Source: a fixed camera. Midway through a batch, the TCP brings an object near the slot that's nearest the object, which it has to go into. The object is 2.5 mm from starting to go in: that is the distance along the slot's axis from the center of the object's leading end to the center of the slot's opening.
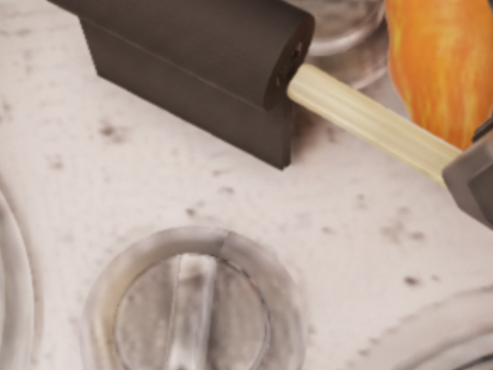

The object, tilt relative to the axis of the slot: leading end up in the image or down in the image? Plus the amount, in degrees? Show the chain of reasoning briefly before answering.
Leading end at (294, 77)
30 mm back along its center line: (417, 147)
If it were straight, that would be at (420, 140)
The difference has a component of 7.5 px down in the image
At about 4.81 px/mm, that's 7.5 / 4.81 = 1.6 mm
Its rear end leans asin(1.6 / 30) = 3° that way, so its leading end points up in the image
Final answer: 3° up
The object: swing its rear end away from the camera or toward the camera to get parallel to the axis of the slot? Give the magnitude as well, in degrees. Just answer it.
6° toward
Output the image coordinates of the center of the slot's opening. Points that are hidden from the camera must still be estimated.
(289, 64)
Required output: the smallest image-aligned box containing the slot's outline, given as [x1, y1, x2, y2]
[278, 42, 300, 85]
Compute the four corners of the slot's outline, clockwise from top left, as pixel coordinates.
(300, 42), (300, 51), (278, 85), (278, 76)
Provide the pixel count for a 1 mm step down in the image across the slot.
4.7
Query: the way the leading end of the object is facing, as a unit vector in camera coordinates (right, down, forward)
[-0.86, -0.50, 0.10]
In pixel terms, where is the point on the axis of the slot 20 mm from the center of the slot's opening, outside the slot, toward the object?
(372, 105)
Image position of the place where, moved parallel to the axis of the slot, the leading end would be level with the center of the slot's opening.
(284, 72)
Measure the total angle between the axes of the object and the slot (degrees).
7
